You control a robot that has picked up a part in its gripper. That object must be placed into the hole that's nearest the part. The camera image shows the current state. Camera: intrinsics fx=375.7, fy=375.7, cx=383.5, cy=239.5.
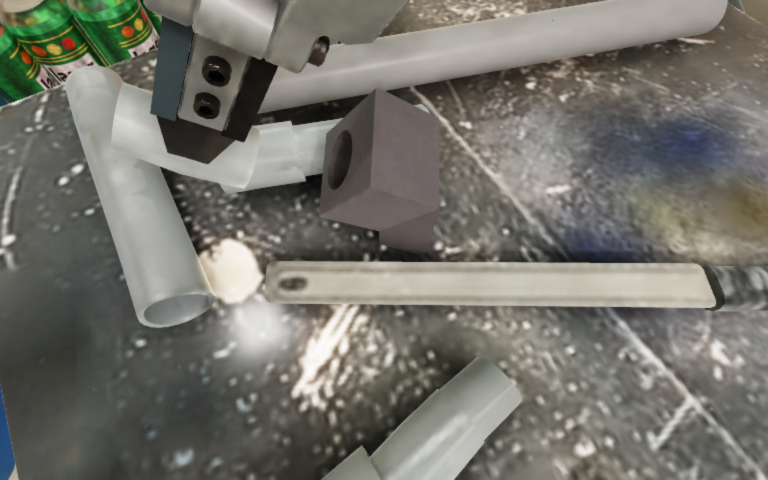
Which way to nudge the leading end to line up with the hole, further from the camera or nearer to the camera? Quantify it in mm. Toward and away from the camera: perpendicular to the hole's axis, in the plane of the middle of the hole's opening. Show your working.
Leading end at (250, 158), hole at (339, 159)
Gap along the axis ≈ 31.0 mm
Pushed straight in, it lands at (332, 182)
Its miss has a component of 0.3 px further from the camera
Scale that way ≈ 1.08 px/mm
Offset = 0.3 / 1.08 = 0.3 mm
=> nearer, 0.3 mm
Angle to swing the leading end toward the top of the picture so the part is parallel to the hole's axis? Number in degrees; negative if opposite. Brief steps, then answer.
Leading end at (250, 158)
30 mm back along its center line: (146, 124)
If it were straight, that would be at (146, 126)
The difference has a component of 1.9 px toward the top of the picture
At about 3.46 px/mm, that's 1.9 / 3.46 = 0.5 mm
Its tail end leans asin(0.5 / 30) = 1° that way, so its leading end points toward the bottom of the picture
=> 1
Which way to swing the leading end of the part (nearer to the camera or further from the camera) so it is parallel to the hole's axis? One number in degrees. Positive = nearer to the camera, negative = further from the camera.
1
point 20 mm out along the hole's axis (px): (288, 142)
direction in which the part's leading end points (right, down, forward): [0.80, 0.20, 0.57]
